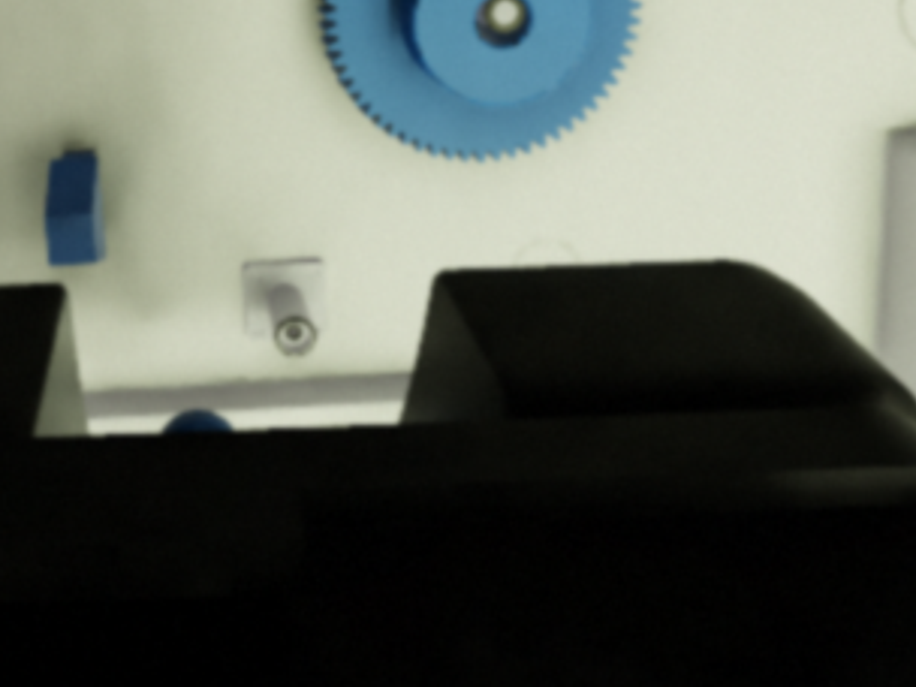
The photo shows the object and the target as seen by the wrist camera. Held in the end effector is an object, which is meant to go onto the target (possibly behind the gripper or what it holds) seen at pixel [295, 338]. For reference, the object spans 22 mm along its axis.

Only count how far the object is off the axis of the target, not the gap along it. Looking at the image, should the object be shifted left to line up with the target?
No

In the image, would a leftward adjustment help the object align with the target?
No

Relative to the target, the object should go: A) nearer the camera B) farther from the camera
A

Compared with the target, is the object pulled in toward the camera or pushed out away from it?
Pushed out
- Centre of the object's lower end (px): (198,449)
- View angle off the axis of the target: 30.4°
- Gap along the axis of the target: 24 mm
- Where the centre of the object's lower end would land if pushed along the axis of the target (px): (193,371)
